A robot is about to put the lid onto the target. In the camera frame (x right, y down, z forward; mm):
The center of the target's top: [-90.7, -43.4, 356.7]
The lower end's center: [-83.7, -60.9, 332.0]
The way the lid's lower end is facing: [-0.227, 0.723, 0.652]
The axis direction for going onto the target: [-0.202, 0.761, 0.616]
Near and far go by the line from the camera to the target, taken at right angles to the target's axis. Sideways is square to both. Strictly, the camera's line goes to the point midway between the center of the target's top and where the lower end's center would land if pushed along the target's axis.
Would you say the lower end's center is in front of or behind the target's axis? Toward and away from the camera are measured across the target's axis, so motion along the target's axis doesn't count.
in front

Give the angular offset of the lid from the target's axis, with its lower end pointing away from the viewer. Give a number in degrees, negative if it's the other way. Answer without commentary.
3

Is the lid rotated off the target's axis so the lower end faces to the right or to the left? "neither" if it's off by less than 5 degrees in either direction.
neither
